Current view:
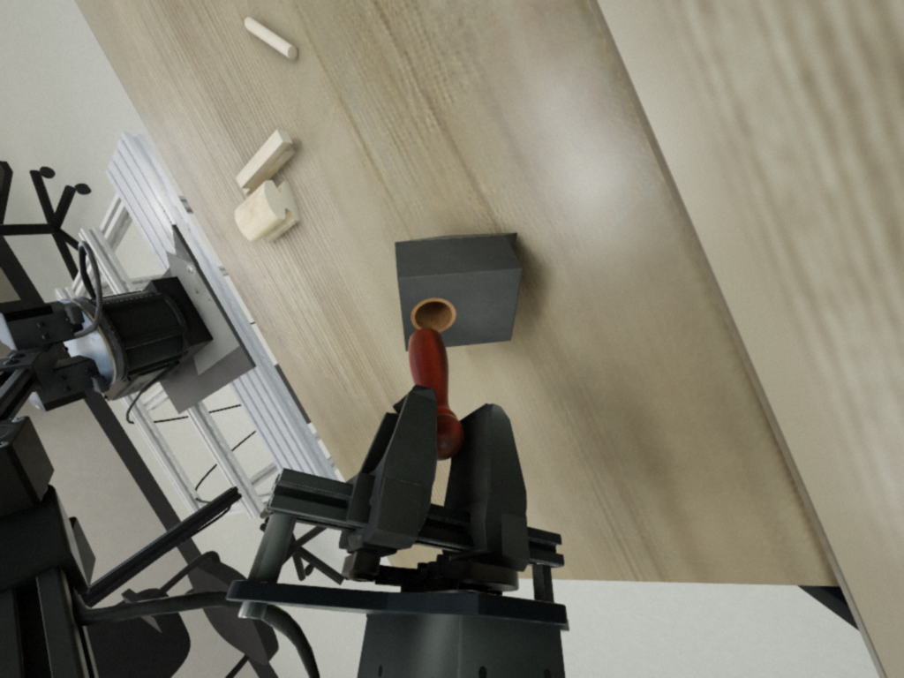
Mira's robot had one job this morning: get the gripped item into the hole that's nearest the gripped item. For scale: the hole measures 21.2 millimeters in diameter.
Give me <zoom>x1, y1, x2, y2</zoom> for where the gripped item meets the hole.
<zoom>290, 220, 520, 450</zoom>
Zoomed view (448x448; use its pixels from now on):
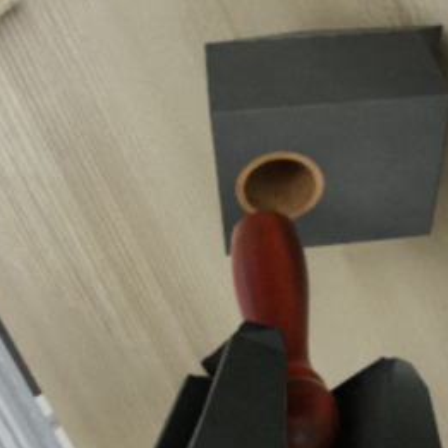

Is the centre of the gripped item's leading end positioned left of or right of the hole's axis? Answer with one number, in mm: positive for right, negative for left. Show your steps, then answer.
Leading end at (264, 237), hole at (280, 188)
Gap along the axis ≈ 19.4 mm
Pushed straight in, it lands at (258, 191)
Its miss has a component of 22.1 px left
Scale that way ≈ 3.44 px/mm
Offset = 22.1 / 3.44 = 6.4 mm
Answer: -6.4

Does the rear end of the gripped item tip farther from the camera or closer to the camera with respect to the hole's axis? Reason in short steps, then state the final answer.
Leading end at (264, 237)
50 mm back along its center line: (284, 370)
If it were straight, that would be at (287, 393)
The difference has a component of 21.4 px closer to the camera
At about 2.71 px/mm, that's 21.4 / 2.71 = 7.9 mm
Its rear end leans asin(7.9 / 50) = 9° that way, so its leading end points farther from the camera
Answer: Closer

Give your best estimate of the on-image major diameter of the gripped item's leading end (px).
67 px

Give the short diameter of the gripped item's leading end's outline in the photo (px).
55 px

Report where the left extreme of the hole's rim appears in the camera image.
(243, 193)

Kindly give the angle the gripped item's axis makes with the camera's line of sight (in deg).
34°

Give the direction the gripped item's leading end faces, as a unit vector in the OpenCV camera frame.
[-0.14, -0.55, 0.82]

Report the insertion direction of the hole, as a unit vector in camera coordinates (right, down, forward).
[-0.15, -0.67, 0.72]

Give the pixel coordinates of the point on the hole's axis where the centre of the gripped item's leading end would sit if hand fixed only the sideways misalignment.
(288, 233)
